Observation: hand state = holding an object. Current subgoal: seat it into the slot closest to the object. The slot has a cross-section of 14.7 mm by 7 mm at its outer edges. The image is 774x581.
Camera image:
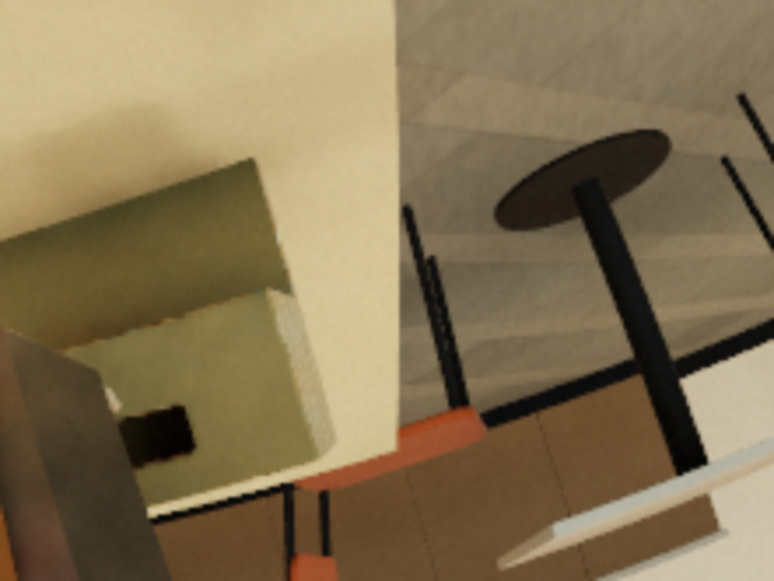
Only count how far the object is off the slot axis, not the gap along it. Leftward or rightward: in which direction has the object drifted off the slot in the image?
Leftward

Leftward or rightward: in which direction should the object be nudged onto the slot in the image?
Rightward

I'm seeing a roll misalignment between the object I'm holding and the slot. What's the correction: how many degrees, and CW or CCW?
18° CW

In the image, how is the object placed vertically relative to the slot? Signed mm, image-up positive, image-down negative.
+5.1 mm

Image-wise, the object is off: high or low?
High

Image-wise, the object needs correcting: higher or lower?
Lower
